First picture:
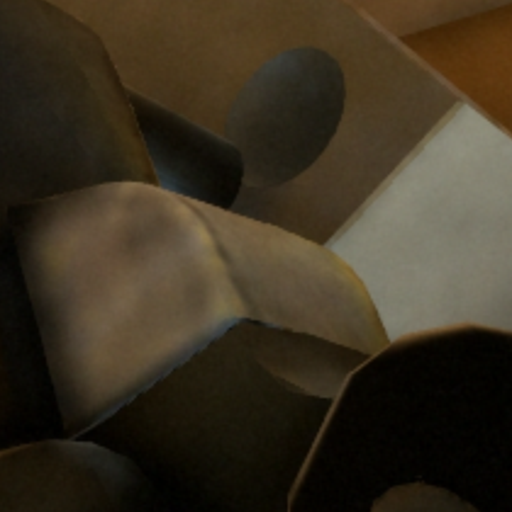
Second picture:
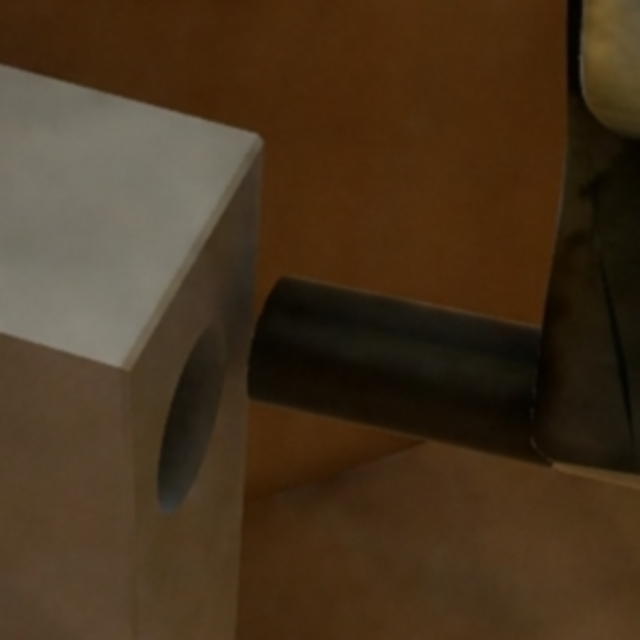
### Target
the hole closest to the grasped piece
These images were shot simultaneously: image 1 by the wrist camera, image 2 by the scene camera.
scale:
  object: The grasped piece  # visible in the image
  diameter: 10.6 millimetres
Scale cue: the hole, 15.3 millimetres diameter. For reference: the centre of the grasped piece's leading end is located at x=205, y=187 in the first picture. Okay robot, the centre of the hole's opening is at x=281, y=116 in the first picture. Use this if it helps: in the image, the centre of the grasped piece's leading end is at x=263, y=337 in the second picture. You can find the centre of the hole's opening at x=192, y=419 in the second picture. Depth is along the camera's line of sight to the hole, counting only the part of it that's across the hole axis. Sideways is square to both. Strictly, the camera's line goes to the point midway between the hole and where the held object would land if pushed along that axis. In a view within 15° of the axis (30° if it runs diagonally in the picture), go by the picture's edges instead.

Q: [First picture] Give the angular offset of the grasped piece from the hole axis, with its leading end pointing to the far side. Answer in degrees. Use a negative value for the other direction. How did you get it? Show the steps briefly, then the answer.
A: If it were straight, the grasped piece would be seen about 49° from end-on
It's seen about 45° from end-on
Its tail end leans 49 - 45 = 4° to the near side, so its leading end points to the far side
=> 4
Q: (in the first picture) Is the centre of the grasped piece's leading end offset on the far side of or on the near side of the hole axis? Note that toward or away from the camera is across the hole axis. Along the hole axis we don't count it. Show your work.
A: The first picture: leading end at x=205, y=187, hole at x=281, y=116
The second picture: leading end at x=263, y=337, hole at x=192, y=419
Let g be the gap along the axis, d the offset away from the first picture's camera, and s the offset downward in the first picture
s ≈ 10.0 mm
In the first picture it looks 2.3 mm out along the axis: 0.74 g + 0.67 d - 0.04 s = 2.3
In the second picture it looks 3.9 mm out along the axis: 0.97 g + 0.22 d + 0.13 s = 3.9
Solving: g = 2.4 mm, d = 1.4 mm
=> far side
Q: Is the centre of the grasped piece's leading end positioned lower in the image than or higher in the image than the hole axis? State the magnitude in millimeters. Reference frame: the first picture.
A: 10.0 mm lower
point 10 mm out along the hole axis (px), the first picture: x=215, y=73
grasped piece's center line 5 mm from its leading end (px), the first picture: x=172, y=170
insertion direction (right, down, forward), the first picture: [0.73, 0.39, 0.56]
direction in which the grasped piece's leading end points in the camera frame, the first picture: [0.71, 0.34, 0.62]
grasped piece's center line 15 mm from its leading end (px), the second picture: x=439, y=376
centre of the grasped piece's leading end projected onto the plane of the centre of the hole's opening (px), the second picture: x=236, y=329
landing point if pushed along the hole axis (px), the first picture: x=220, y=195
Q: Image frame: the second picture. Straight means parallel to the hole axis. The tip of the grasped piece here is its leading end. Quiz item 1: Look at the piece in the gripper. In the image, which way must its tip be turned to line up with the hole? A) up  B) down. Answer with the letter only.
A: A
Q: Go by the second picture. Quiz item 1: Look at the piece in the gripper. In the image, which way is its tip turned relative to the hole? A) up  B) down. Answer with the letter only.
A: B
